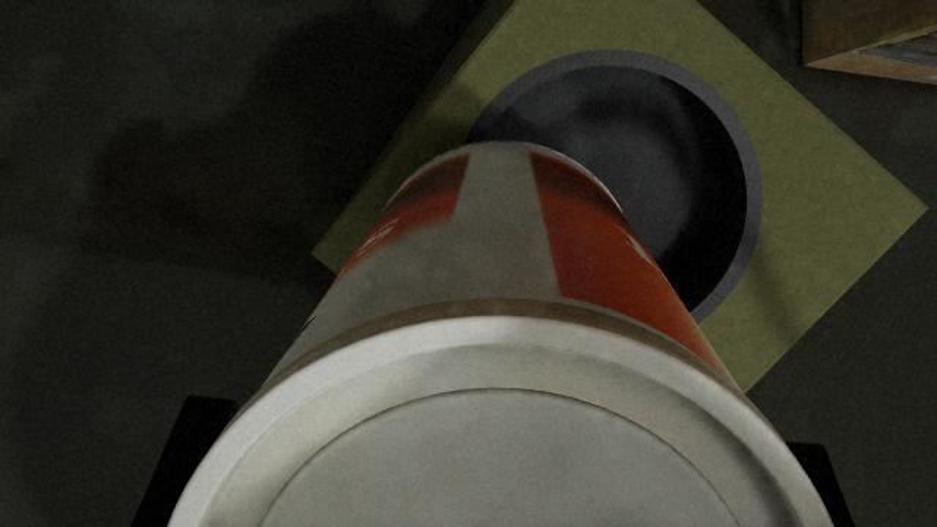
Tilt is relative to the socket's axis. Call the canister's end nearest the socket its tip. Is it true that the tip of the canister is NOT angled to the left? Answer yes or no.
no

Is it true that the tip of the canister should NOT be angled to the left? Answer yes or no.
yes

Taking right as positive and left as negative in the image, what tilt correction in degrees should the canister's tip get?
2°

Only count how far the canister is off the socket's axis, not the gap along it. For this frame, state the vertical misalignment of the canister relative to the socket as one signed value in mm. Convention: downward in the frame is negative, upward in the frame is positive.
-19 mm

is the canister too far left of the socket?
yes
